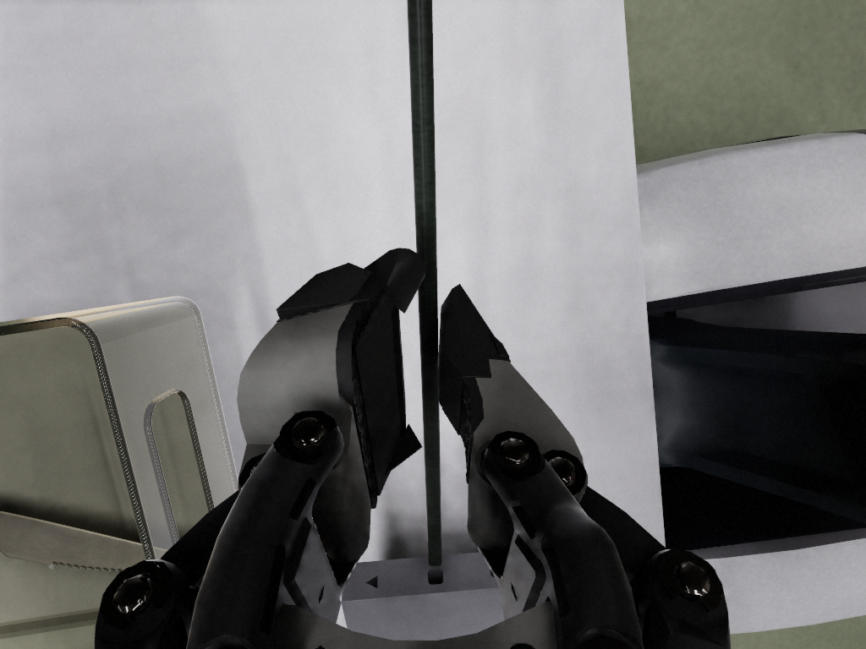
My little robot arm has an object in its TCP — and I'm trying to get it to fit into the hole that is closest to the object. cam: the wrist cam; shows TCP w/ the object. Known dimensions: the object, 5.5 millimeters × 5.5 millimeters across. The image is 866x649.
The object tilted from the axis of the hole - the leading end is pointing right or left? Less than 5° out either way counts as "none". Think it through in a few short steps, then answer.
Leading end at x=435, y=560
50 mm back along its center line: x=433, y=488
If it were straight, that would be at x=431, y=478
The difference has a component of 1.0 px right
At about 2.84 px/mm, that's 1.0 / 2.84 = 0.4 mm
Its tail end leans asin(0.4 / 50) = 0° that way
So: none
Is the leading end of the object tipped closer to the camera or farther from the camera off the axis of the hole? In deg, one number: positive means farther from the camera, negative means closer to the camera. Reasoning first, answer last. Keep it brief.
Leading end at x=435, y=560
50 mm back along its center line: x=433, y=488
If it were straight, that would be at x=431, y=478
The difference has a component of 9.8 px closer to the camera
At about 2.3 px/mm, that's 9.8 / 2.3 = 4.3 mm
Its tail end leans asin(4.3 / 50) = 5° that way, so its leading end points farther from the camera
So: 5
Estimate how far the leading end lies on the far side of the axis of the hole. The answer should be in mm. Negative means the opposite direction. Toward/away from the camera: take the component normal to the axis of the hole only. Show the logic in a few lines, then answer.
Leading end at x=435, y=560, hole at x=435, y=576
Gap along the axis ≈ 0.6 mm
Pushed straight in, it lands at x=435, y=561
Its miss has a component of 15.2 px farther from the camera
Scale that way ≈ 2.36 px/mm
Offset = 15.2 / 2.36 = 6.4 mm
So: 6.4
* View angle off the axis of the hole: 30°
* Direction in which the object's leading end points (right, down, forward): [0.02, 0.79, 0.61]
